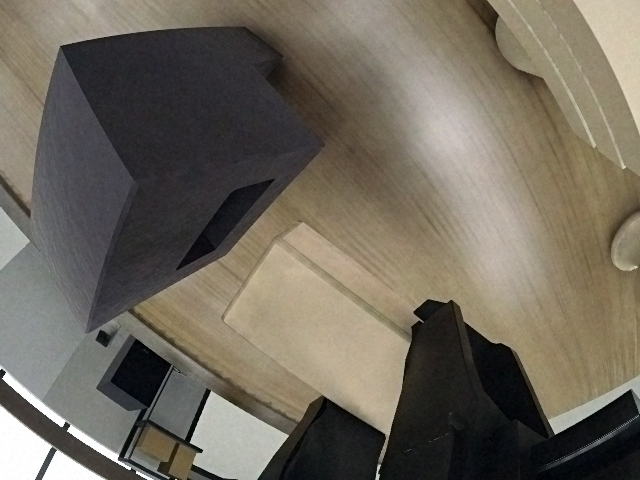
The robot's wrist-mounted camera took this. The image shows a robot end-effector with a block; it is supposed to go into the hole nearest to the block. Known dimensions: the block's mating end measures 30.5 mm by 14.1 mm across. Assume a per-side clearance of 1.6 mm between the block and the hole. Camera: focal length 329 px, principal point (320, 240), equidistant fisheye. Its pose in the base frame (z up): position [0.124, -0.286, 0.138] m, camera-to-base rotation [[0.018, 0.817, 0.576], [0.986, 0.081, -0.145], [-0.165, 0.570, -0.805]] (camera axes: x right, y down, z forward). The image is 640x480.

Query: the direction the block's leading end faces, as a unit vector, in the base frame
[-0.50, -0.83, -0.23]
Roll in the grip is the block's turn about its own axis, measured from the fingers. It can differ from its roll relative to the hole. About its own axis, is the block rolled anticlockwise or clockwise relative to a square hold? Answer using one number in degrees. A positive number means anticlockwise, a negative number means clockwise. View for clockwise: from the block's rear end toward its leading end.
-6
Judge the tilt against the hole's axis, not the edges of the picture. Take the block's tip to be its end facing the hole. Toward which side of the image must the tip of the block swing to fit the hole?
Right
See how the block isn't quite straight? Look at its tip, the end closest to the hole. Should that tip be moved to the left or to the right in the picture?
Right
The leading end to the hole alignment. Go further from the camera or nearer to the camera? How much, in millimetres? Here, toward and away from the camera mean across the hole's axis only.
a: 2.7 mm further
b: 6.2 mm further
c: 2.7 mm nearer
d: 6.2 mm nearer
a
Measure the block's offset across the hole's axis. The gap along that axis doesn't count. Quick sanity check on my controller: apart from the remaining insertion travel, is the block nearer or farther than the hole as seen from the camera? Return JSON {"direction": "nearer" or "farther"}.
{"direction": "nearer"}
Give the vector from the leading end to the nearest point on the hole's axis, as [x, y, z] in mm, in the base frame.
[1.8, -0.5, -2.0]
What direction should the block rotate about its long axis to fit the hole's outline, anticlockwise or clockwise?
anticlockwise
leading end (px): (254, 269)
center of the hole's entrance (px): (222, 226)
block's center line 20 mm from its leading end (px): (319, 319)
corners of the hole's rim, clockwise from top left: (232, 190), (276, 177), (215, 250), (174, 271)
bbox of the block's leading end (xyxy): [217, 214, 295, 320]
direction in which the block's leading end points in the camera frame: [-0.79, -0.61, 0.02]
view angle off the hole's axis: 75 degrees
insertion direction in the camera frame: [-0.64, -0.77, 0.03]
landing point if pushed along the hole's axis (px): (219, 224)
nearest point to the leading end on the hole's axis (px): (256, 269)
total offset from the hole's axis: 2.7 mm
